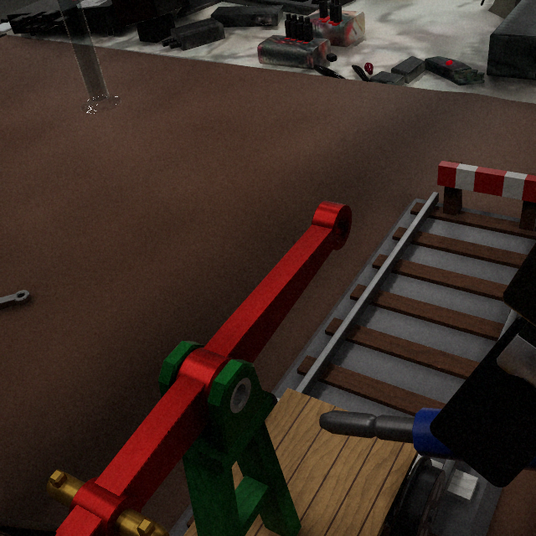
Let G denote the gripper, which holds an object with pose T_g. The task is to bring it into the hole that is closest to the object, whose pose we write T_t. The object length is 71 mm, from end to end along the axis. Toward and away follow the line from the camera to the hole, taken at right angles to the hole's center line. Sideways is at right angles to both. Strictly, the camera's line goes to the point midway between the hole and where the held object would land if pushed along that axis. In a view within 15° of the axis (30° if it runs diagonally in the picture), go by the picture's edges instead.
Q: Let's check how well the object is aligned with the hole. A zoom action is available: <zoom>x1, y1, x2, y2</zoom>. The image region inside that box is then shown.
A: <zoom>210, 276, 470, 536</zoom>
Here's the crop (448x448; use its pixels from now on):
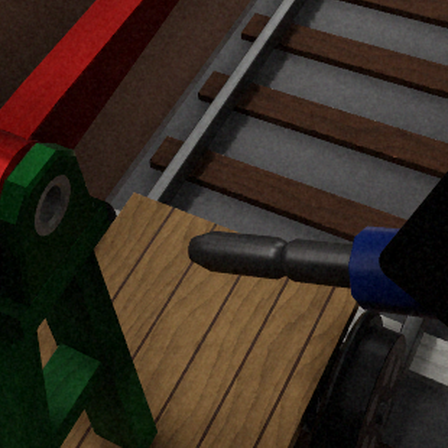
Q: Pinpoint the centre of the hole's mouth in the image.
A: (52, 205)
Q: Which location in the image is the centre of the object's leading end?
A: (194, 249)
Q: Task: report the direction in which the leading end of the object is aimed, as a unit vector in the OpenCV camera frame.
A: [-0.81, 0.05, 0.59]
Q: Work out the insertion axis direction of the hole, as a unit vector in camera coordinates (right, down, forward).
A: [-0.85, -0.24, 0.47]
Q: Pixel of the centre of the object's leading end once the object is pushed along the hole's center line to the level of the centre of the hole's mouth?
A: (57, 194)
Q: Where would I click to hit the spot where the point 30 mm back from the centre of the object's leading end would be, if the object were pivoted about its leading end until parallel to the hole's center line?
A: (357, 314)
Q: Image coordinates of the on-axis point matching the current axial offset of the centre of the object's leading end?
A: (189, 261)
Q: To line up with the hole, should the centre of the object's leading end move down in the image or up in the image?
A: down
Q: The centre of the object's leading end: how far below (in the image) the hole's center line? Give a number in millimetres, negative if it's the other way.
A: -2.3
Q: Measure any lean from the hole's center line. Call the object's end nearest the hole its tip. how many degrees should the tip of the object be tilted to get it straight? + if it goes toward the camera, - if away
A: +13°
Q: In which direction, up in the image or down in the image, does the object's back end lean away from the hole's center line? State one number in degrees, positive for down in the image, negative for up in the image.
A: -13
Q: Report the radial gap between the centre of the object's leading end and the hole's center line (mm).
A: 2.3 mm
